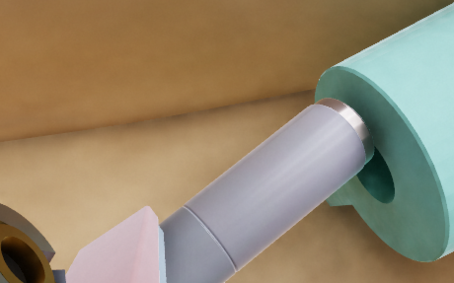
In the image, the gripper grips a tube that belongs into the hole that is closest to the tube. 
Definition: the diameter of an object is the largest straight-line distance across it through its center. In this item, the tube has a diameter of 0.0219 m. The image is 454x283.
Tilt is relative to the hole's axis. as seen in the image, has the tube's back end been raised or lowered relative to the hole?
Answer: it's been lowered.
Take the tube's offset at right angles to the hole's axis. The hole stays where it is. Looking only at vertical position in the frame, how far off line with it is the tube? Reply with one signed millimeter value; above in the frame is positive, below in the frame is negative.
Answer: +12.5 mm
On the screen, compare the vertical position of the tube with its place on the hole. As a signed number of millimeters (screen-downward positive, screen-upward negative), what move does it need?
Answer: +12.5 mm
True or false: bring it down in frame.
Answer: True
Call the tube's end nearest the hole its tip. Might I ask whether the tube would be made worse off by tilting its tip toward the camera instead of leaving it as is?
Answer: No
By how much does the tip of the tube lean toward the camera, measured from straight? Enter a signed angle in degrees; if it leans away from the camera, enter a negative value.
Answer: -8°
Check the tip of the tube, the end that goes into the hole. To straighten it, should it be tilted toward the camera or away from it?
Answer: Toward the camera
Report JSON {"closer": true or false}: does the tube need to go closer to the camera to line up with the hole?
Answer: {"closer": false}
